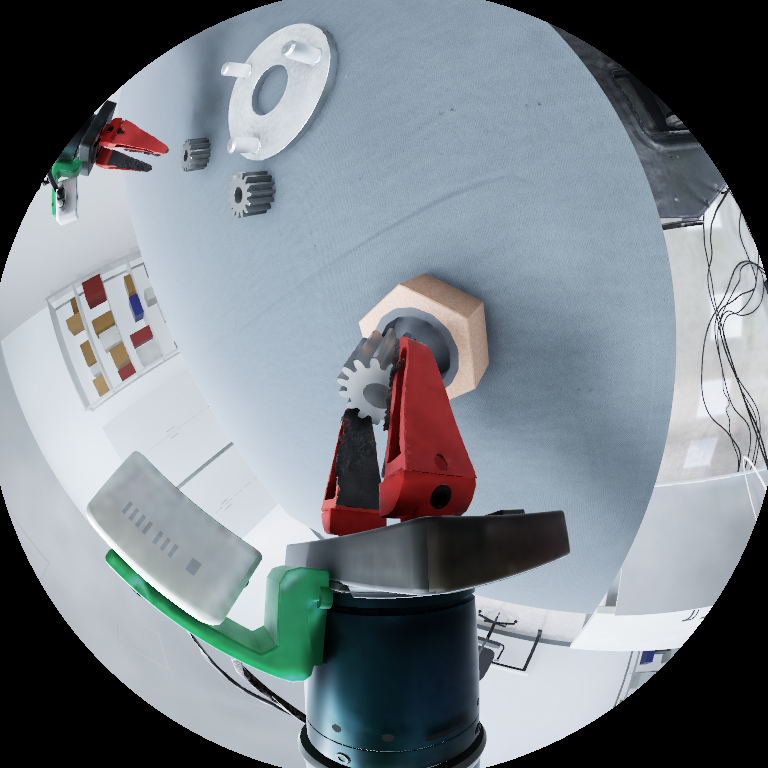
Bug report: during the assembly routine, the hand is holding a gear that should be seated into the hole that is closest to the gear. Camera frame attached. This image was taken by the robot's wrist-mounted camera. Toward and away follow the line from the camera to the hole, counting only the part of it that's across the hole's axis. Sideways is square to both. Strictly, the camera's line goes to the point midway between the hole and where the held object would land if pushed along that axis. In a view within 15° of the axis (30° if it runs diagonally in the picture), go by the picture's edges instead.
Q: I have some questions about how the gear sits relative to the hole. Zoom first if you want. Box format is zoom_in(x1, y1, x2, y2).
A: zoom_in(330, 290, 480, 440)
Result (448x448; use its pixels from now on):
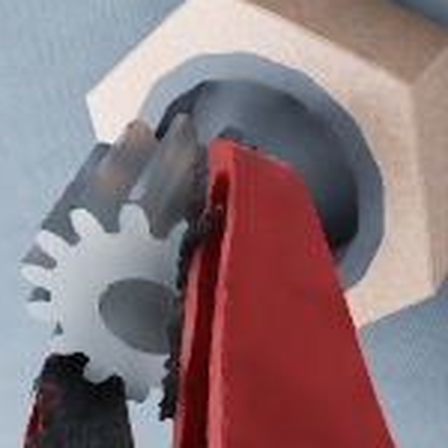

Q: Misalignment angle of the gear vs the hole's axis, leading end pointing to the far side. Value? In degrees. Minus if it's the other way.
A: +6

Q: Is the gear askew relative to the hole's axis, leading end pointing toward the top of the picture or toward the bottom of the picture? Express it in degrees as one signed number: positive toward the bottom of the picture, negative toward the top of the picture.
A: -15

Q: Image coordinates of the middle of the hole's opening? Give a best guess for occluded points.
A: (249, 188)

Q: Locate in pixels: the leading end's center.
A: (192, 220)

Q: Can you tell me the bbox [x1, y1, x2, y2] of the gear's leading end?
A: [79, 113, 312, 311]

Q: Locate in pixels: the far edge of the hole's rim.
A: (187, 244)

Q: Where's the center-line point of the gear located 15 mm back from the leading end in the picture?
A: (167, 274)

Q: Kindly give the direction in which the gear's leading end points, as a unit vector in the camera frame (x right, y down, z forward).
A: [0.29, -0.63, 0.72]

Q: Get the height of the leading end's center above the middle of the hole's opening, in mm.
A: 17.8

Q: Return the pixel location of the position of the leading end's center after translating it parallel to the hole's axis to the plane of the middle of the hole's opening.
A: (239, 178)

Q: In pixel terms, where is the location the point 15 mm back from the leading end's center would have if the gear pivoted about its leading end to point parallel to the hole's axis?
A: (144, 262)
